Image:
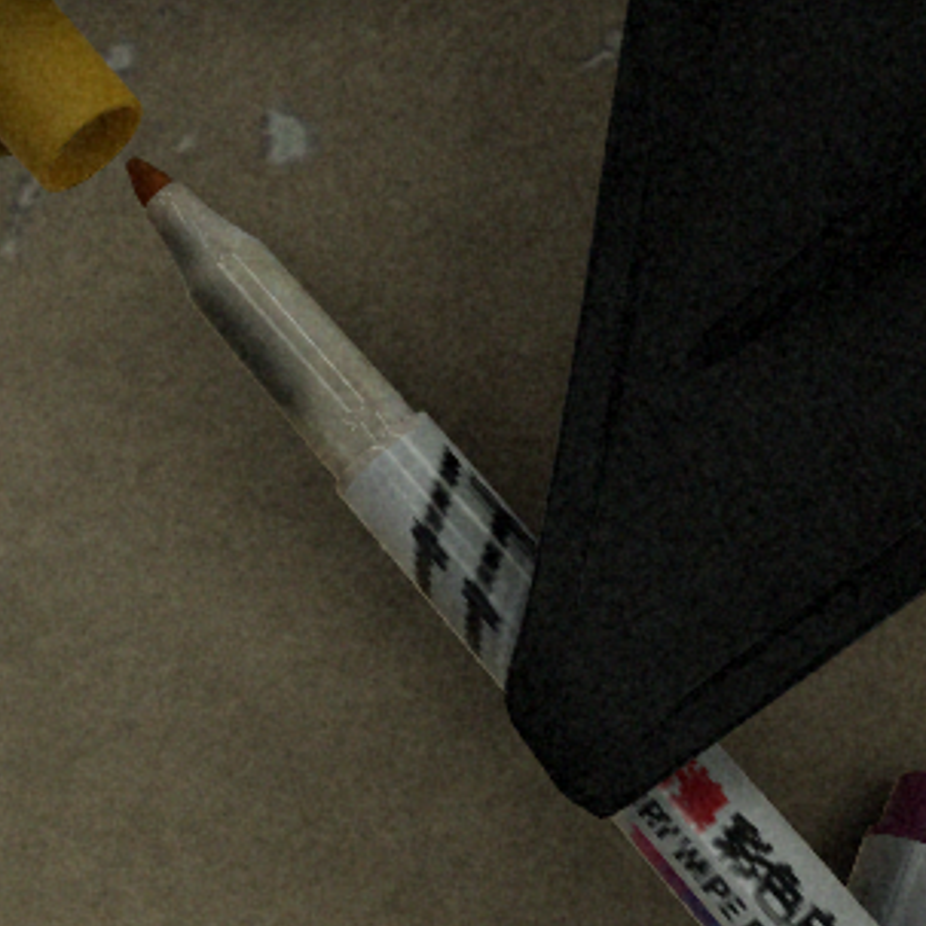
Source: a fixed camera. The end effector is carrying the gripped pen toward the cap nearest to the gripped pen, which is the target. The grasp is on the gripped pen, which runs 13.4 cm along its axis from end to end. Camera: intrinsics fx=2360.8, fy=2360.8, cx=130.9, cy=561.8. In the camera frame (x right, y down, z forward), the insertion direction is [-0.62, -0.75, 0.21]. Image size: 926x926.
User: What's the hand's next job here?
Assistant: Move the gripped pen 1.7 mm left and 6.2 mm towards the camera. Then slide it straight in.
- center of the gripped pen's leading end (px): [130, 160]
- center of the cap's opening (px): [93, 147]
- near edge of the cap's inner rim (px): [80, 132]
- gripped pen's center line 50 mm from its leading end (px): [507, 599]
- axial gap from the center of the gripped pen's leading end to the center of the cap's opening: 0.8 mm
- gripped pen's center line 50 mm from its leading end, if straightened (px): [509, 598]
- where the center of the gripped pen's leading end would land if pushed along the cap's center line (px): [124, 153]
